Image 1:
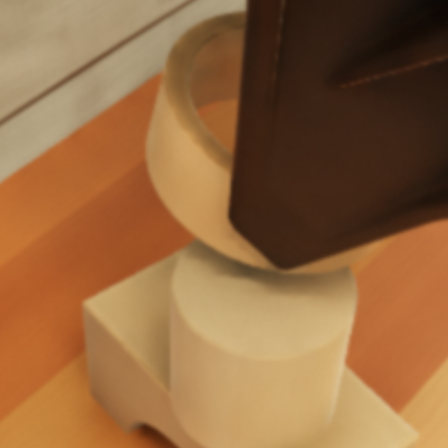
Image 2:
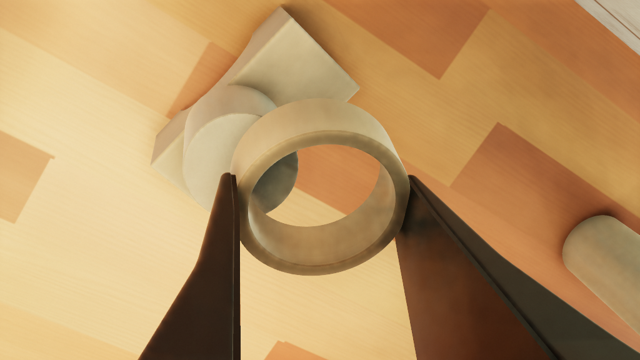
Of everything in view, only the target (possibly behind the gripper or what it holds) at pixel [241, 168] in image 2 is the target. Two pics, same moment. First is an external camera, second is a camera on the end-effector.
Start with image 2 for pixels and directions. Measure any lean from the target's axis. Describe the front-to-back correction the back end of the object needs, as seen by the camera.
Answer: Leaning toward the camera

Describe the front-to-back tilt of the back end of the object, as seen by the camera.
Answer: Leaning away from the camera

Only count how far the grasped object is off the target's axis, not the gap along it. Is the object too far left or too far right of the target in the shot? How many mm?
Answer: Right, 16.4 mm

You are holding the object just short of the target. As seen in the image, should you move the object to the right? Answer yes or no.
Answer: No

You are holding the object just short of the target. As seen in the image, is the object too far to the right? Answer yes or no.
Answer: Yes

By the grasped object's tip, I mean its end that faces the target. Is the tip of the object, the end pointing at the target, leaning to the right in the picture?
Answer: Yes

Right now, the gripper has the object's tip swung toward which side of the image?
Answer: Right
